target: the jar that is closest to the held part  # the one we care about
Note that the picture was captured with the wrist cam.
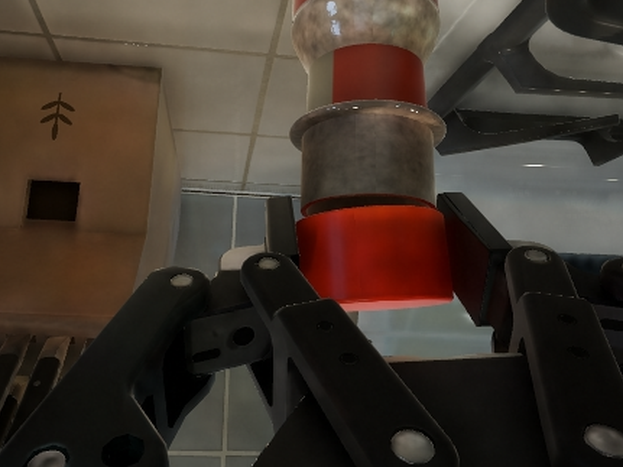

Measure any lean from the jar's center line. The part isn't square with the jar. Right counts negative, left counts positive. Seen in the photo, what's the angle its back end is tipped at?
-4°
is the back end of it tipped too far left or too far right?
right
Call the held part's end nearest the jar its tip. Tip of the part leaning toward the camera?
Yes
